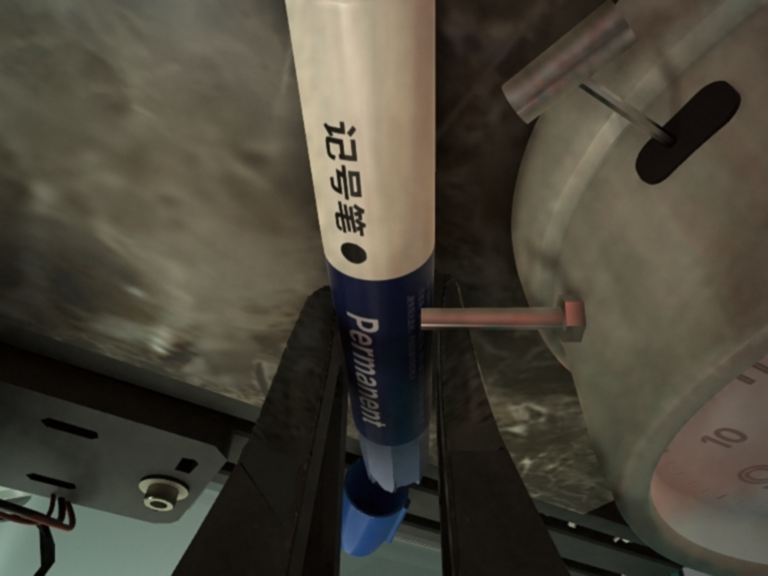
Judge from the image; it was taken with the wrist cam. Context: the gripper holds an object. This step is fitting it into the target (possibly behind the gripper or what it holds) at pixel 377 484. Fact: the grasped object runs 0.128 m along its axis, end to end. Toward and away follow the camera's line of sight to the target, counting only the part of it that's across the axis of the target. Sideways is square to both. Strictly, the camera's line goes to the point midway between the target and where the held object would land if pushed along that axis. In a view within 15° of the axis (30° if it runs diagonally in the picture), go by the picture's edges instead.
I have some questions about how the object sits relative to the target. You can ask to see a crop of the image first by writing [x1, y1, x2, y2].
[300, 290, 550, 540]
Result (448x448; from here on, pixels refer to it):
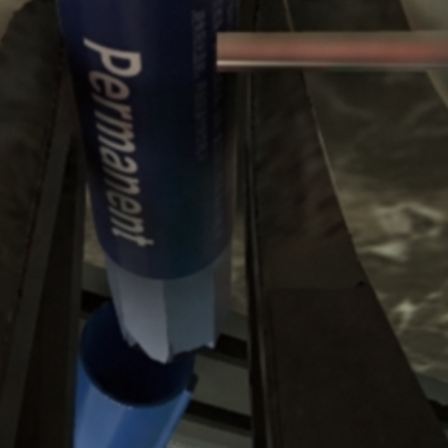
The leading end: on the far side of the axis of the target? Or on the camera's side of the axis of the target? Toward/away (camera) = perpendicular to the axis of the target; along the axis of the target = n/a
camera's side
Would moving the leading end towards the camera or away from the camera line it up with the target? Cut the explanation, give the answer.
away
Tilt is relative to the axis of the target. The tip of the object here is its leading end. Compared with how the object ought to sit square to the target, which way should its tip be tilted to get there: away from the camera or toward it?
Toward it
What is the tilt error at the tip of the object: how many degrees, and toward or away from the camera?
8° away from the camera
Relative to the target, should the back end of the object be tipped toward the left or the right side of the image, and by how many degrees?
Toward the right side, 12 degrees
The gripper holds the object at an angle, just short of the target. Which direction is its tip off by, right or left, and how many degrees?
Right, 12 degrees
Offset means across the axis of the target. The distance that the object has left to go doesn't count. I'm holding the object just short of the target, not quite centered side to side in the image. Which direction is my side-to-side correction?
Leftward.
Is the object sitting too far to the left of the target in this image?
No
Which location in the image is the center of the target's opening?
(138, 349)
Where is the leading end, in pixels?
(172, 307)
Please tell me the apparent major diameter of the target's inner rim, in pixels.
110 px
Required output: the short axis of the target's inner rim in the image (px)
100 px
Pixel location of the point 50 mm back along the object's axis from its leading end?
(158, 118)
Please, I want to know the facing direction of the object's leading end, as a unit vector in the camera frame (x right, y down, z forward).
[0.05, 0.70, 0.72]
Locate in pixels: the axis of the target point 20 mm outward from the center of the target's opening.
(161, 290)
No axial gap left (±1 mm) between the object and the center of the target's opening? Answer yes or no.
no
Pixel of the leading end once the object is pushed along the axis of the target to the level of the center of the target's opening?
(147, 365)
